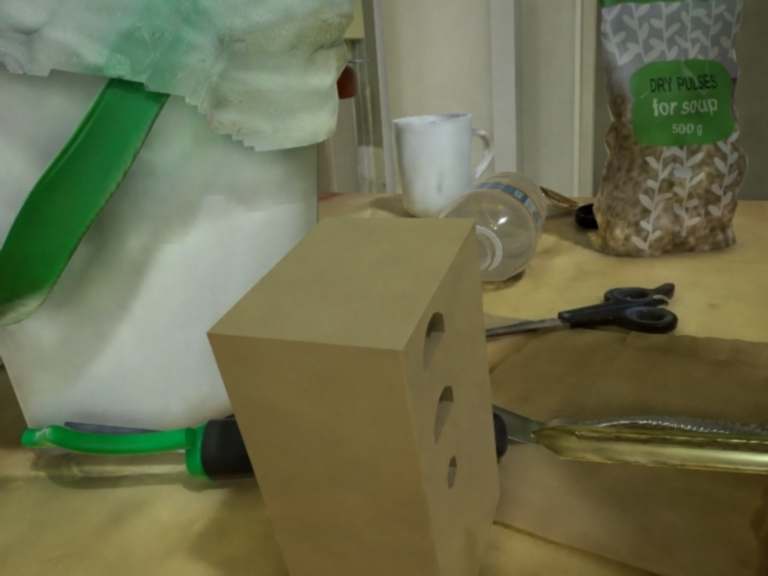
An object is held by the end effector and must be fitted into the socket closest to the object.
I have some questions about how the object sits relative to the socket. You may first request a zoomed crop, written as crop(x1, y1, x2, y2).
crop(420, 266, 730, 576)
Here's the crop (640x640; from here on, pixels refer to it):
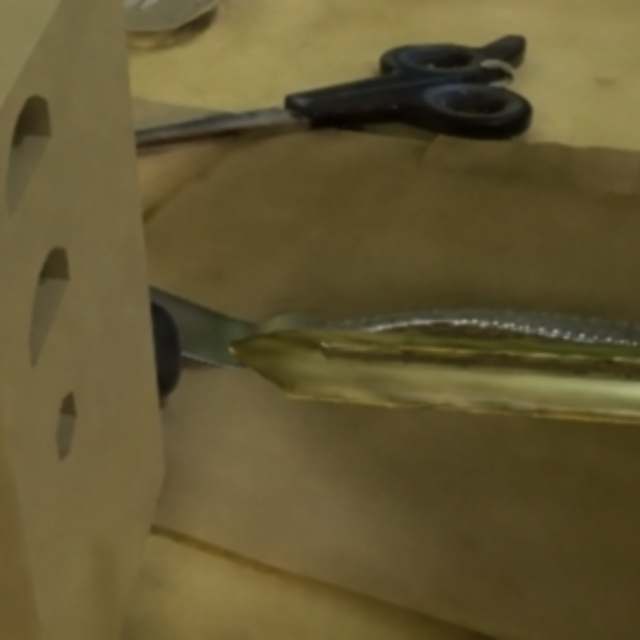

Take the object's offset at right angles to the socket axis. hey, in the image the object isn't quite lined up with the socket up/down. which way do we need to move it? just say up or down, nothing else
up

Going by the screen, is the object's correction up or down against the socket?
The correction is up on the screen.

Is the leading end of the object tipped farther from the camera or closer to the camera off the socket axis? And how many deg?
farther, 2°

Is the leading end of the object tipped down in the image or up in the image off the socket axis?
down

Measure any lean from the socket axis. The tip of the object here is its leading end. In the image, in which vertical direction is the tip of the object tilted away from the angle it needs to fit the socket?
Down

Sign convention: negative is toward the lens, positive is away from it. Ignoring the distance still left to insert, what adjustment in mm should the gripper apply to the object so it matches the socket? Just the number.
-1.5

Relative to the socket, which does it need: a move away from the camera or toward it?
toward
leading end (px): (229, 347)
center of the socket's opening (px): (48, 294)
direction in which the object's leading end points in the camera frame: [-0.92, -0.01, 0.40]
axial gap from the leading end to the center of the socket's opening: 19.8 mm
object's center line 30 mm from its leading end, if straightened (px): (543, 388)
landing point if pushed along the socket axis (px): (48, 323)
